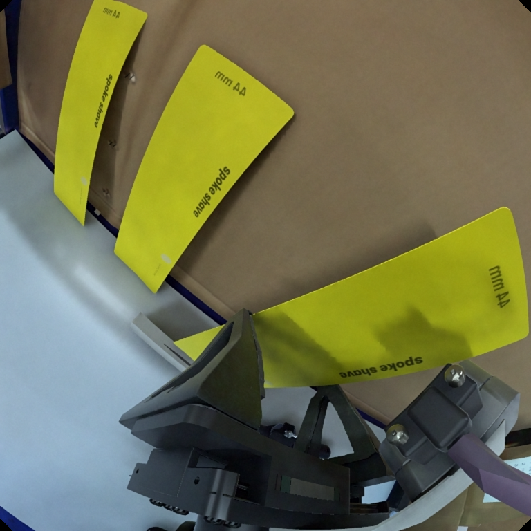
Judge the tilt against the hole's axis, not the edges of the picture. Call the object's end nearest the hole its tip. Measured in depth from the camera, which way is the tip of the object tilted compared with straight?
Toward the camera

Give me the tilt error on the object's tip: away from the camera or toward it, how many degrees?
Toward the camera, 6°

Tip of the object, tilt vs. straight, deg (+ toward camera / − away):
6°

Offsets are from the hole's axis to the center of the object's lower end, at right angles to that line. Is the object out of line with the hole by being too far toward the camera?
No

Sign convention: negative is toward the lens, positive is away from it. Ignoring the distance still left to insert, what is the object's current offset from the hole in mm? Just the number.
4.2
